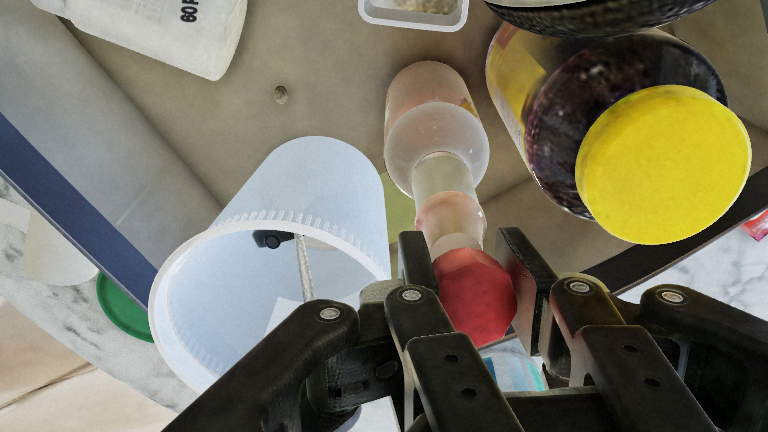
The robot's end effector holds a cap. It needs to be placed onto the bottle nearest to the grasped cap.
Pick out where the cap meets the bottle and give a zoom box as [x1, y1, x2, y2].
[370, 180, 570, 380]
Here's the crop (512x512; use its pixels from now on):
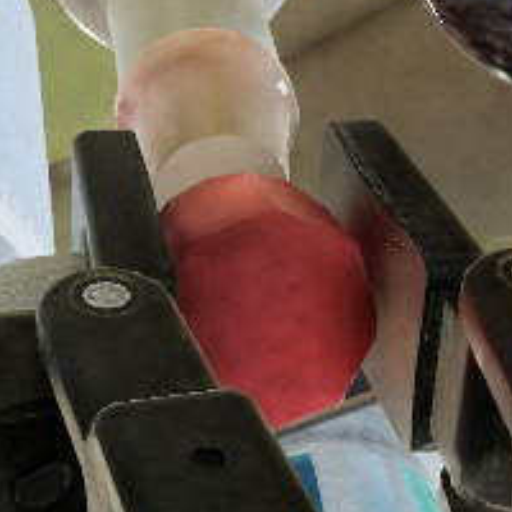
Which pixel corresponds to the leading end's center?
(237, 274)
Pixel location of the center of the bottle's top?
(220, 193)
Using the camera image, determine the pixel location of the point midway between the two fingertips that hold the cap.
(221, 200)
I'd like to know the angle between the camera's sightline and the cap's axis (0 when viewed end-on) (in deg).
24°
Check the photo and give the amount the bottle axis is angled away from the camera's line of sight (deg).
33°
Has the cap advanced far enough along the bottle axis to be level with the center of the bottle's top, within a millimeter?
no
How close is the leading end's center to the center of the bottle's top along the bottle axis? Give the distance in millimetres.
25 mm
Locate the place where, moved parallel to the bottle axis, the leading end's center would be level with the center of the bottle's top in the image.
(216, 159)
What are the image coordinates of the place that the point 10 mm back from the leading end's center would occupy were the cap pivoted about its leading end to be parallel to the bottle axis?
(248, 329)
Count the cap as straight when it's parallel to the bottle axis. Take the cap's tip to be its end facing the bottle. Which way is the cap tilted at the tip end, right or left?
Left
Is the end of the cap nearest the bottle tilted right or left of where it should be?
left
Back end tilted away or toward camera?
toward
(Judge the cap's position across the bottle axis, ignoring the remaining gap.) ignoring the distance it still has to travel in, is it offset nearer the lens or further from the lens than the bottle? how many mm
nearer the lens, 5 mm
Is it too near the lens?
Yes
